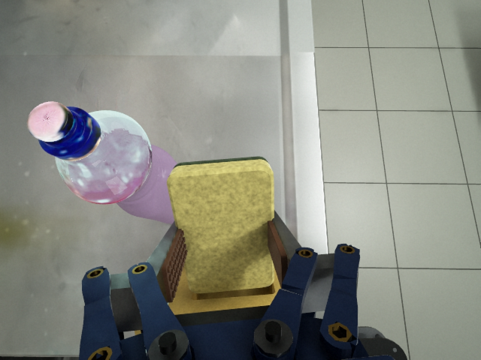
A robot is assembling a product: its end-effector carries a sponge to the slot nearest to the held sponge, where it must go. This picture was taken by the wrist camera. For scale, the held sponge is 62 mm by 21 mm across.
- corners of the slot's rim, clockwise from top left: (195, 281), (271, 275), (275, 293), (190, 300)
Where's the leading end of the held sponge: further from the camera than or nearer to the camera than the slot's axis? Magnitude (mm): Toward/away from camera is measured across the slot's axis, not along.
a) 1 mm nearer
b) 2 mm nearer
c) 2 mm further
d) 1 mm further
b
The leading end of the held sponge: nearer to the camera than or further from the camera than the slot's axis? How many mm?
nearer, 2 mm
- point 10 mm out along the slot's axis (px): (232, 275)
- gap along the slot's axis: 7 mm
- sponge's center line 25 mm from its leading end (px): (229, 255)
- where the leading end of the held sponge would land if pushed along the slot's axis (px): (232, 289)
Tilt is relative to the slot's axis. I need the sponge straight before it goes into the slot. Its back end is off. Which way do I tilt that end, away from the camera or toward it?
Away from the camera.
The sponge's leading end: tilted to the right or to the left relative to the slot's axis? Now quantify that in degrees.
right, 0.8°
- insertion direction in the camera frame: [0.07, 0.98, 0.21]
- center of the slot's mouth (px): (233, 287)
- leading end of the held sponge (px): (232, 280)
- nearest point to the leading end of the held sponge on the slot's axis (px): (232, 279)
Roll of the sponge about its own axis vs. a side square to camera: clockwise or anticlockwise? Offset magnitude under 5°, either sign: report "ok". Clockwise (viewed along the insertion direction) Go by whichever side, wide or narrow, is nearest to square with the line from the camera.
ok
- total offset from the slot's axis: 2 mm
